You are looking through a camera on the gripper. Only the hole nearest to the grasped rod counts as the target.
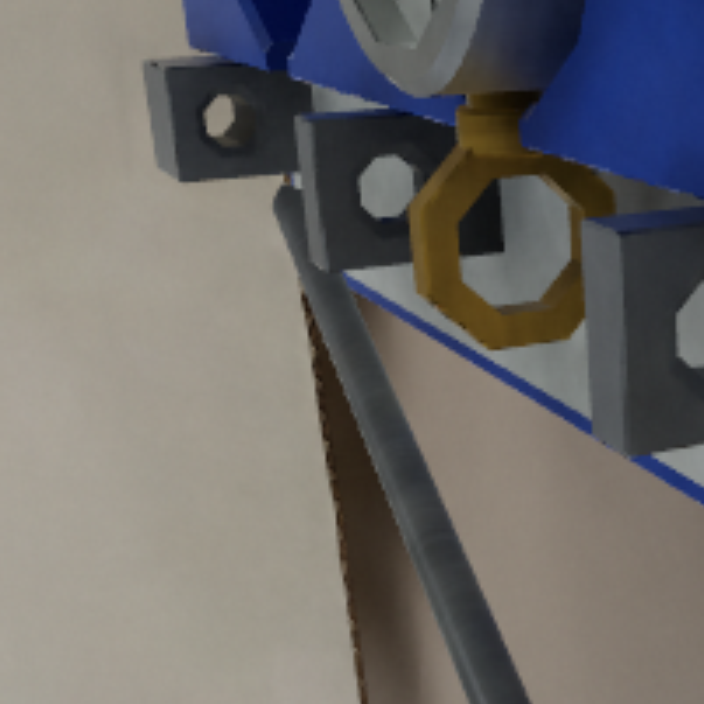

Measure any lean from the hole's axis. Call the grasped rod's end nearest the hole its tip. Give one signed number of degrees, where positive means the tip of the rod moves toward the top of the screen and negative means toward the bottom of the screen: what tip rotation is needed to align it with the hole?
-17

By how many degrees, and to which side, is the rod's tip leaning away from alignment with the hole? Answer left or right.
5 degrees, right

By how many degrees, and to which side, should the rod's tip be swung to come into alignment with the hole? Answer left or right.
5 degrees, left

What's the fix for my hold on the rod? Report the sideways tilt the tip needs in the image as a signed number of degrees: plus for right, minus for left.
-5°

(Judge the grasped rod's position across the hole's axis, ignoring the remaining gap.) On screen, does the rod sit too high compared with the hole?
No

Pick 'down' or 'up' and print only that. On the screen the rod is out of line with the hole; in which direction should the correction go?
up

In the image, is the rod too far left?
No

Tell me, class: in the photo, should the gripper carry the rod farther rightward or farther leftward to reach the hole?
It should carry it farther leftward.
